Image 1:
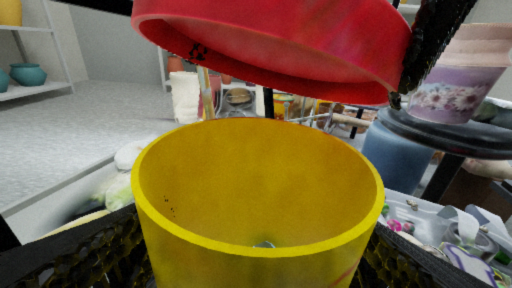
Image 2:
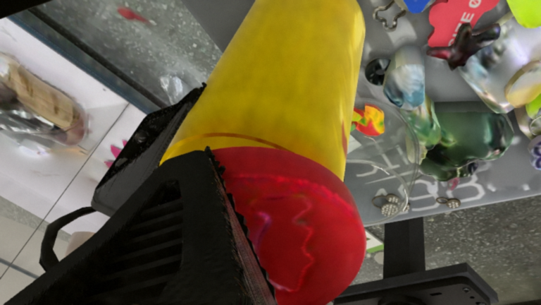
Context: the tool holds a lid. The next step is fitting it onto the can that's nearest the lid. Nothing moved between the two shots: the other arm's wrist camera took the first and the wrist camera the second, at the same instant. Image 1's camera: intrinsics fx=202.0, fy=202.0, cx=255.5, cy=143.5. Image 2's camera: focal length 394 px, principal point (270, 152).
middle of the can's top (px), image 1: (259, 152)
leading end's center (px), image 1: (265, 75)
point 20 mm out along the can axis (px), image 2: (233, 238)
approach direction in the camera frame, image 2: [0.22, -0.71, 0.67]
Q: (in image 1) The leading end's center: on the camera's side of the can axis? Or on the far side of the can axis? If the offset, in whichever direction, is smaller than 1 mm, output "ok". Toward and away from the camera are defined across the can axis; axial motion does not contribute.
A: far side
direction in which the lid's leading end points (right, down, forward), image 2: [-0.08, -0.62, 0.78]
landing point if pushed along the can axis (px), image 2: (260, 185)
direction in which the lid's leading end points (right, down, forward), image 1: [-0.26, 0.95, 0.18]
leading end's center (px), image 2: (244, 237)
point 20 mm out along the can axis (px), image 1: (263, 99)
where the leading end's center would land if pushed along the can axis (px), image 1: (259, 137)
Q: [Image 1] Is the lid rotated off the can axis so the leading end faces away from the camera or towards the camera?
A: towards
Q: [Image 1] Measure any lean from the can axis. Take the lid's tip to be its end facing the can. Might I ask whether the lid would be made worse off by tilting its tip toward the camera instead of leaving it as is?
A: Yes
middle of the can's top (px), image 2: (246, 200)
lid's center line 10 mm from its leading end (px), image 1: (272, 47)
